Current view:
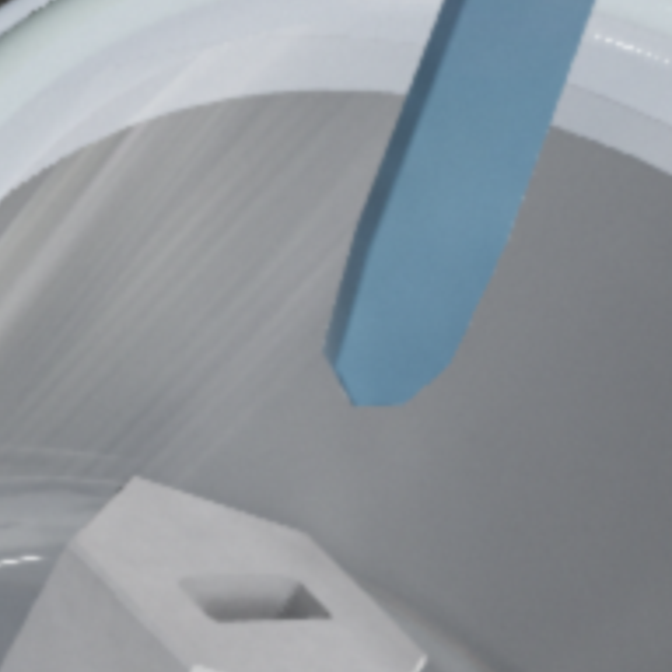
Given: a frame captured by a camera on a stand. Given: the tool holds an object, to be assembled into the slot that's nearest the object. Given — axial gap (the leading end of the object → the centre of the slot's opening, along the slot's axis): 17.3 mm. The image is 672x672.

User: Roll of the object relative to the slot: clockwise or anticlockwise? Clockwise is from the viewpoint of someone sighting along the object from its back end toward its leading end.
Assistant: clockwise

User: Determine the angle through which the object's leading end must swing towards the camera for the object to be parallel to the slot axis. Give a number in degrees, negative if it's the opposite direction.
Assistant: 7

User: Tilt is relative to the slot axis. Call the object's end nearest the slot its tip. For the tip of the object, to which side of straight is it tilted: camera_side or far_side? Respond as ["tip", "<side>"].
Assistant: ["tip", "far_side"]

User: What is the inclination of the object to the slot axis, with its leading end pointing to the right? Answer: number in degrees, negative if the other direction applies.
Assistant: 9

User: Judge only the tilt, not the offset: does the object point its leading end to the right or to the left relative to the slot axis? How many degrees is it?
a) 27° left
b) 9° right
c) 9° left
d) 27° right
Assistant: b

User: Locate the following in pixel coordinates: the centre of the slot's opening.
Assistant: (252, 597)

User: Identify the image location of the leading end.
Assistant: (370, 398)

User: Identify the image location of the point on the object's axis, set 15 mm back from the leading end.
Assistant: (435, 210)

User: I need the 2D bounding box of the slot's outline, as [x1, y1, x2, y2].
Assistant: [179, 573, 328, 622]

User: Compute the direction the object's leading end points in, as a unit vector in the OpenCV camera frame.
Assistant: [-0.30, 0.76, 0.57]

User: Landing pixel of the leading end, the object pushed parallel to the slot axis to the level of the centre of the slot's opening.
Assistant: (257, 599)
